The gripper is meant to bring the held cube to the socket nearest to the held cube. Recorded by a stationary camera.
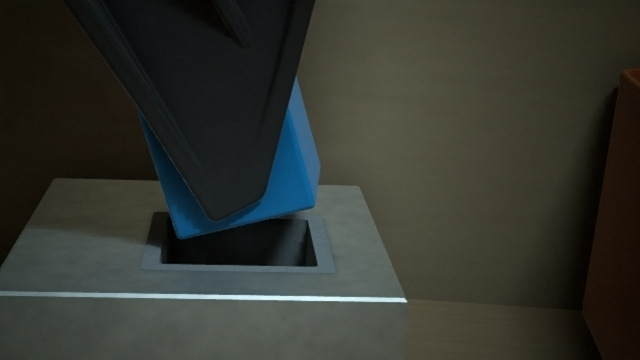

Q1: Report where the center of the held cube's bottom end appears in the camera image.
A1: [253, 203]

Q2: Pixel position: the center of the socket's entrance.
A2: [238, 240]

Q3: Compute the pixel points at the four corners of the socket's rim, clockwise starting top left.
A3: [167, 216], [307, 219], [318, 267], [158, 263]

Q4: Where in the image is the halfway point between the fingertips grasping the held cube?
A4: [242, 186]

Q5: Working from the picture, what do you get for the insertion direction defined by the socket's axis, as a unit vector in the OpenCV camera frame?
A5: [-0.05, 0.96, 0.26]

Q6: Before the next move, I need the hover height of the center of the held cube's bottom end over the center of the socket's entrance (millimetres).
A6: 8 mm

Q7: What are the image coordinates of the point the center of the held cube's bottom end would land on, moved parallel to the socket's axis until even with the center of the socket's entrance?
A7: [252, 239]

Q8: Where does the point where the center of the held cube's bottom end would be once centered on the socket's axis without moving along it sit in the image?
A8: [239, 203]

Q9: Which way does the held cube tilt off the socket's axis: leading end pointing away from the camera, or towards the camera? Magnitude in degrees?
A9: 0°

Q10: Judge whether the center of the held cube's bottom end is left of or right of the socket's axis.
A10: right

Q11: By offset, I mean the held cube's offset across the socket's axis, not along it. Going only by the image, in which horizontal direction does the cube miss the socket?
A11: Rightward

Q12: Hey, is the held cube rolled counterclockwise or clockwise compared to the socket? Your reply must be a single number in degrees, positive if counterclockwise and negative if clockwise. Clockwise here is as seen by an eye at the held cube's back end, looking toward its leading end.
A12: -7

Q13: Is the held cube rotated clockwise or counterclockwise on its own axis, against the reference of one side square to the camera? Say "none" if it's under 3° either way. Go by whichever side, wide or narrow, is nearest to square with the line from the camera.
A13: clockwise

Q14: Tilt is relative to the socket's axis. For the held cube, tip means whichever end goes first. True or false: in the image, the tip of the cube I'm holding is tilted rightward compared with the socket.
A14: True

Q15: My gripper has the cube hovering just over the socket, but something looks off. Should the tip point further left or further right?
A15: Further left.

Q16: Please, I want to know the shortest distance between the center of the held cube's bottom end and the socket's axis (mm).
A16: 3 mm
